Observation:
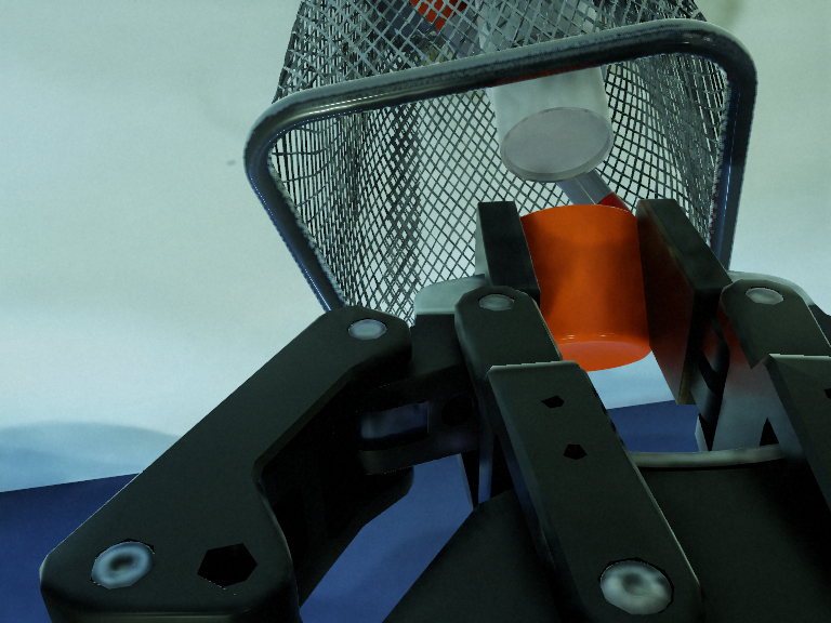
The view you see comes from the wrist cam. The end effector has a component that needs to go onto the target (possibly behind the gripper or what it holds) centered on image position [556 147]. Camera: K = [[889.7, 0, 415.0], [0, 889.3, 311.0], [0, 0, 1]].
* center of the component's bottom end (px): [568, 232]
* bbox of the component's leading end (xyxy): [499, 203, 639, 257]
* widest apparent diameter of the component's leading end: 141 px
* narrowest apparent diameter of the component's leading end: 52 px
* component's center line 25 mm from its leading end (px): [579, 356]
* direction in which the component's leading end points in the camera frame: [-0.03, -0.95, 0.30]
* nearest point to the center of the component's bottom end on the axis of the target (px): [571, 232]
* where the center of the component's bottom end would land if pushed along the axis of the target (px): [554, 146]
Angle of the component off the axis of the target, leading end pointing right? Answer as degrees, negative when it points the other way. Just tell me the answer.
4.1
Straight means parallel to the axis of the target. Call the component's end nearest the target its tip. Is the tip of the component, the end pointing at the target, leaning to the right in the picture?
Yes
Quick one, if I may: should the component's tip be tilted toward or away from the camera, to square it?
Away
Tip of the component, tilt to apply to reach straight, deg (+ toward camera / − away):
-13.1°
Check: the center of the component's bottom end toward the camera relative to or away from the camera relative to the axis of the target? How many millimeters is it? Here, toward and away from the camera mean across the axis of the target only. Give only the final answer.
toward, 0.3 mm
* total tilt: 13.8°
